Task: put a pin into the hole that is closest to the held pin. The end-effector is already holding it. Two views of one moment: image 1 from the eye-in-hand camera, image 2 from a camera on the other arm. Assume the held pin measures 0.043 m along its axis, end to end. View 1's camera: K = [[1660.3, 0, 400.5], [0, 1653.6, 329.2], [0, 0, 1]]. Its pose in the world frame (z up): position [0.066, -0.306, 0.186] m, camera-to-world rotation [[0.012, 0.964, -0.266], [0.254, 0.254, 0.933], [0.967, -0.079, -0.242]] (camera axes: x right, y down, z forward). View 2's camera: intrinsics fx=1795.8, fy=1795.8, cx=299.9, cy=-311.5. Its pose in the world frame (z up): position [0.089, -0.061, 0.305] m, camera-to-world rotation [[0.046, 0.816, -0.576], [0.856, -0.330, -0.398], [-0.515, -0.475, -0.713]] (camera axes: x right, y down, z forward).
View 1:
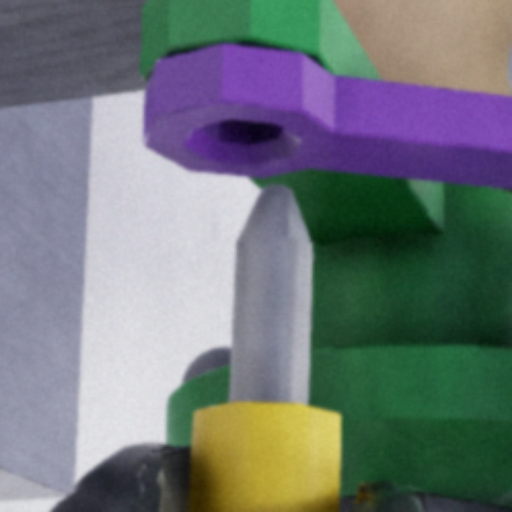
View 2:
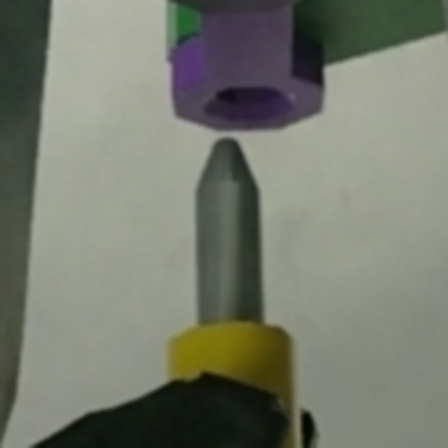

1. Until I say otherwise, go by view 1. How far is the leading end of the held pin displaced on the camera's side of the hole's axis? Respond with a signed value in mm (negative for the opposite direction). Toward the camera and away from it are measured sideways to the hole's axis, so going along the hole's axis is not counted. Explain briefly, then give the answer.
View 1: leading end at [277, 188], hole at [242, 141]
View 2: leading end at [226, 139], hole at [248, 103]
Let g be the gap along the axis, d the offset away from view 1's camera, and s the offset to the right in view 1
s ≈ 3.3 mm
In view 1 it looks 4.2 mm out along the axis: 0.93 g + 0.37 d = 4.2
In view 2 it looks -2.7 mm across the axis (right is positive): 0.98 d - 0.2 s = -2.7
Solving: g = 5.3 mm, d = -2.1 mm
So: 2.1

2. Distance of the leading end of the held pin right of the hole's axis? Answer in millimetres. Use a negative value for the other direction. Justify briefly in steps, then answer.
Leading end at [277, 188], hole at [242, 141]
Gap along the axis ≈ 5.4 mm
Pushed straight in, it lands at [277, 134]
Its miss has a component of 35.1 px right
Scale that way ≈ 10.59 px/mm
Offset = 35.1 / 10.59 = 3.3 mm
So: 3.3

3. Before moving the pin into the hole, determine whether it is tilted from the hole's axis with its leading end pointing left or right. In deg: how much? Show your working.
Leading end at [277, 188]
30 mm back along its center line: [265, 505]
If it were straight, that would be at [271, 505]
The difference has a component of 6.4 px left
At about 11.32 px/mm, that's 6.4 / 11.32 = 0.6 mm
Its tail end leans asin(0.6 / 30) = 1° that way, so its leading end points right
So: right, 1 degree
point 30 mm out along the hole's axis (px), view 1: [235, 450]
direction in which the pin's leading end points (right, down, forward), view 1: [0.01, -0.96, 0.27]
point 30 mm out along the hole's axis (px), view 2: [258, 367]
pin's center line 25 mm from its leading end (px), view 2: [232, 366]
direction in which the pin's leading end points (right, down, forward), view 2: [-0.05, -0.83, 0.55]
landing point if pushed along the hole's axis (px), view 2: [225, 95]

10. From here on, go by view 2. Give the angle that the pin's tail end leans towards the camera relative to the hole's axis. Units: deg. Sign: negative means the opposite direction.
-1
